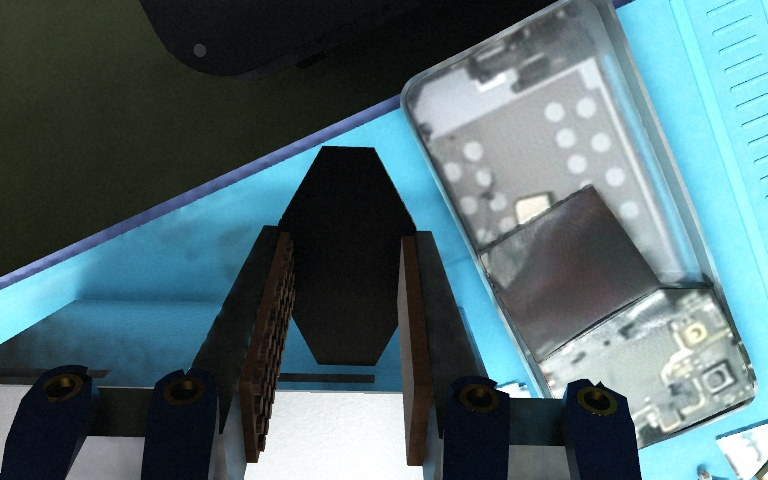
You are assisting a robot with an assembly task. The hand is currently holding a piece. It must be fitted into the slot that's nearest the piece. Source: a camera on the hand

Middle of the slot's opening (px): (311, 377)
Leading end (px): (346, 363)
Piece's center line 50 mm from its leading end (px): (347, 202)
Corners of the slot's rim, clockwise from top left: (251, 372), (374, 374), (374, 383), (246, 381)
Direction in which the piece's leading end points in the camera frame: [-0.04, 0.88, 0.48]
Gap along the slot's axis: 4.2 mm
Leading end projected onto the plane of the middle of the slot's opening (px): (346, 377)
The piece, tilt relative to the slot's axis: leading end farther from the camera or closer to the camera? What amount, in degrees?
Farther, 16 deg
